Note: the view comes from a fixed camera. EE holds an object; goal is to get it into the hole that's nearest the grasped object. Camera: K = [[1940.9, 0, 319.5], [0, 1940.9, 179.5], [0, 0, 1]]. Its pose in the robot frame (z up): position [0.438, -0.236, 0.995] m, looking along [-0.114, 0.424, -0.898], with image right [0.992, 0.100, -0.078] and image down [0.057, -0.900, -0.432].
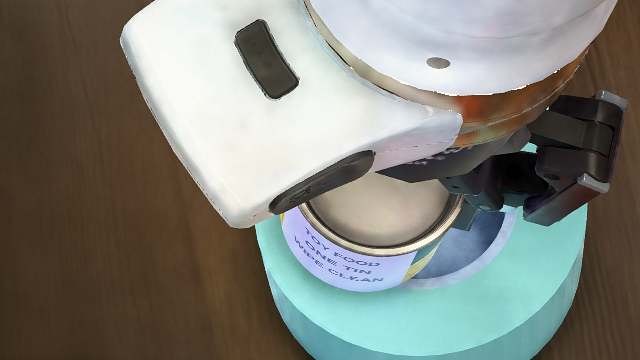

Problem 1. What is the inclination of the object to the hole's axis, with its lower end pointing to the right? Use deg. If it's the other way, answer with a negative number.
-9

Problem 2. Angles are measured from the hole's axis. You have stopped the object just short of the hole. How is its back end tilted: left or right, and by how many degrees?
Right, 9°

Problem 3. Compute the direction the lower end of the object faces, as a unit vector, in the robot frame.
[-0.18, 0.12, -0.98]

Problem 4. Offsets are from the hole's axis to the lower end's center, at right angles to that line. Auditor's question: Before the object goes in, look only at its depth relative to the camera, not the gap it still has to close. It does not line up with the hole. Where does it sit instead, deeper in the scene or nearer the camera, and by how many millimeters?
Nearer the camera, 6.7 mm

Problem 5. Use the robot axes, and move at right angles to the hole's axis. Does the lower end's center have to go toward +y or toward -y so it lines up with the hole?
+y

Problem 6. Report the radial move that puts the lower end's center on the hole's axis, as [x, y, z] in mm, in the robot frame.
[20.8, 10.7, 0.0]

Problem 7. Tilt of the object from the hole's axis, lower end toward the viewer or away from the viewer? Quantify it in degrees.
9° away

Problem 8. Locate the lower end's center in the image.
x=362, y=211

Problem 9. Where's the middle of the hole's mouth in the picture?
x=419, y=198

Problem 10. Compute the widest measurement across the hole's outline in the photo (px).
175

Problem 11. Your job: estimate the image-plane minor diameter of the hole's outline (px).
157

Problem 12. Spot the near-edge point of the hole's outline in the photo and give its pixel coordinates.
x=428, y=278

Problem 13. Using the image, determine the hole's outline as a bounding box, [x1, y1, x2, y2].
[332, 120, 507, 279]

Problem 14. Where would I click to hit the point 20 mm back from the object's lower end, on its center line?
x=368, y=196

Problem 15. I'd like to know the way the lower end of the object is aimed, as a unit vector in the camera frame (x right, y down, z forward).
[-0.09, 0.30, 0.95]

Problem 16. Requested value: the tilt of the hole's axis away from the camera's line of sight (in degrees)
25

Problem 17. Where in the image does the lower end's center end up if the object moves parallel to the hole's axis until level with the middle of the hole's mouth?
x=363, y=220
